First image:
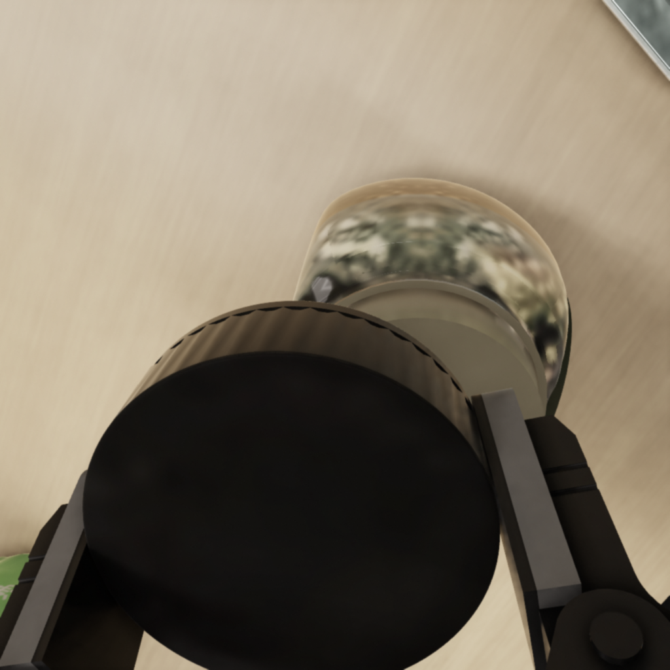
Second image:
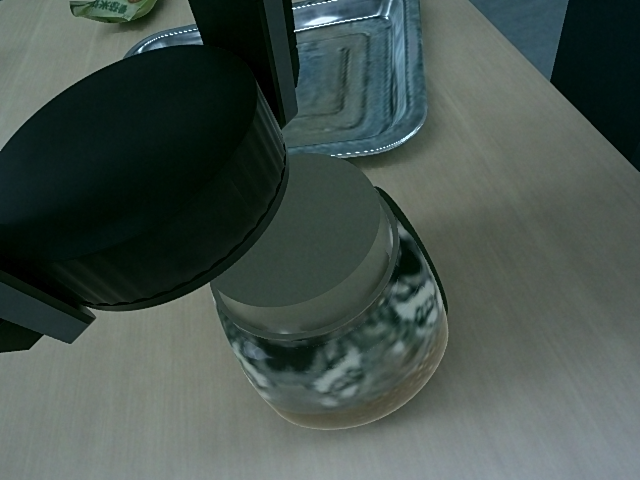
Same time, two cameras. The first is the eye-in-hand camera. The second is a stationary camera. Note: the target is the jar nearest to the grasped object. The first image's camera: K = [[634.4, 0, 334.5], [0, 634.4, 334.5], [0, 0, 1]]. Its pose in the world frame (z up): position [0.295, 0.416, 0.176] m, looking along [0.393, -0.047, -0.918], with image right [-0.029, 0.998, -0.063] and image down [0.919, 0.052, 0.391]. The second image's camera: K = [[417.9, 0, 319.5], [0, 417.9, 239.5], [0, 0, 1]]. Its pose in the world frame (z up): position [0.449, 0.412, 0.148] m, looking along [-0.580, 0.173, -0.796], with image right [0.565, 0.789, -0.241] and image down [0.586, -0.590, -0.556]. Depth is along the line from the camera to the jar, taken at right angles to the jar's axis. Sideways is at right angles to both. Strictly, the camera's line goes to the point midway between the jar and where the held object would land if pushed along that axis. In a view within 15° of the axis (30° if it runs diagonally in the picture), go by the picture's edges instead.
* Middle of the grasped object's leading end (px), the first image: [303, 467]
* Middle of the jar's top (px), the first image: [415, 435]
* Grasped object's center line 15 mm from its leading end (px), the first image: [293, 523]
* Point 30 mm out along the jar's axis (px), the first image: [424, 527]
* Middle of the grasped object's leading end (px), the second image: [166, 193]
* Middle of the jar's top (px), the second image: [286, 221]
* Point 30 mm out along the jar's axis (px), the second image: [247, 145]
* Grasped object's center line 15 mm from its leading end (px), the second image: [129, 148]
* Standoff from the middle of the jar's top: 25.6 mm
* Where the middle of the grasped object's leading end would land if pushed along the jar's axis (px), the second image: [213, 249]
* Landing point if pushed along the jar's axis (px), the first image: [316, 398]
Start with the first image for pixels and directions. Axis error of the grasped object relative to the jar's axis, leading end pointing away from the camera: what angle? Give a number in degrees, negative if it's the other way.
+0.2
